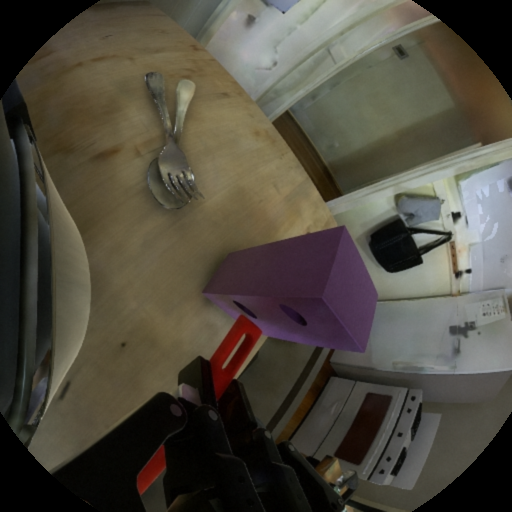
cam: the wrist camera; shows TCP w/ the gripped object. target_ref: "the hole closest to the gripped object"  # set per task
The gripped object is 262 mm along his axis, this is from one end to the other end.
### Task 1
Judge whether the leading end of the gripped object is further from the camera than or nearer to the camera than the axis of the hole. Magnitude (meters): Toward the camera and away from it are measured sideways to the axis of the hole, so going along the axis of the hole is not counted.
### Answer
Can't tell exactly from this view: somewhere between 0.0100 m nearer and 0.0020 m further. I'd look again from closer, or from another side.

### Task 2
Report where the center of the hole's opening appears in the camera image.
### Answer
(245, 310)

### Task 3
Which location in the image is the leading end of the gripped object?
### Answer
(253, 322)

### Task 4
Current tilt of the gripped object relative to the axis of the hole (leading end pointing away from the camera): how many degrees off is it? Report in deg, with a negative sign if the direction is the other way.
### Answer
0.0

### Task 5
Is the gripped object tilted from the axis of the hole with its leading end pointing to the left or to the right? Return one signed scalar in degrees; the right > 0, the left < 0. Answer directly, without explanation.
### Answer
+4.2

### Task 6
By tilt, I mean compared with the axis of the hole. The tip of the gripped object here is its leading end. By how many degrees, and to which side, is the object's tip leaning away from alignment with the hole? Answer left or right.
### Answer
4.2 degrees, right

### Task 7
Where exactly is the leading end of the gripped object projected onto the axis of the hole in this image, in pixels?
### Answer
(241, 318)

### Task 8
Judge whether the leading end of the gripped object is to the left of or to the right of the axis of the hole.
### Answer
Right

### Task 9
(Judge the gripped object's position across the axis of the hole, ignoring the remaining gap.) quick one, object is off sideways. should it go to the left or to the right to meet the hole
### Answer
to the left

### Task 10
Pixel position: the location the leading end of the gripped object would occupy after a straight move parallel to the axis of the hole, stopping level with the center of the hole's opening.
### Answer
(257, 314)

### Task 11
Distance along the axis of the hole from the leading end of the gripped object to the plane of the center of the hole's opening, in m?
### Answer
0.0066 m
